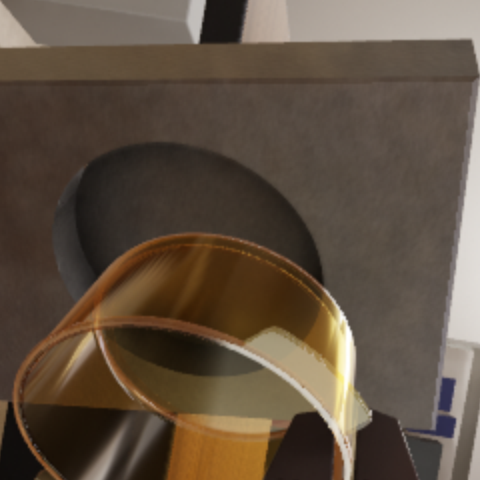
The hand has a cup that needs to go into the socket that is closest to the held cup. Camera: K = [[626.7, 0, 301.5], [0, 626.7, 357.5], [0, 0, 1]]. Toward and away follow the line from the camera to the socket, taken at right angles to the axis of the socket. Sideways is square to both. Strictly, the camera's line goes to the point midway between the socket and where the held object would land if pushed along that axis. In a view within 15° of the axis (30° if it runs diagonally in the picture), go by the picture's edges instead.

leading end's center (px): (223, 348)
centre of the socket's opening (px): (187, 276)
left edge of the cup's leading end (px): (96, 292)
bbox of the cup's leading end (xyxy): [94, 232, 355, 436]
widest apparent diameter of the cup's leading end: 270 px
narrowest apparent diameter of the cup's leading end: 192 px
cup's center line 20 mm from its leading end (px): (204, 396)
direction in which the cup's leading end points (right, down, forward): [0.17, -0.66, 0.73]
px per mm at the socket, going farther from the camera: 2.5
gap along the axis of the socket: 24 mm
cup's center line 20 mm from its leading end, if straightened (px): (206, 395)
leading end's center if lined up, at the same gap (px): (164, 322)

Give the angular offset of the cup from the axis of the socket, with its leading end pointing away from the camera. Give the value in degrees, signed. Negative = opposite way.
-1.4

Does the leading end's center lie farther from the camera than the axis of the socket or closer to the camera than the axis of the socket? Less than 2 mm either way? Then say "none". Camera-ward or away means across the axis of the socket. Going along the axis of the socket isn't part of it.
none

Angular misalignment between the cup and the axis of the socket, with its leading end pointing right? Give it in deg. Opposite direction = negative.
1.0
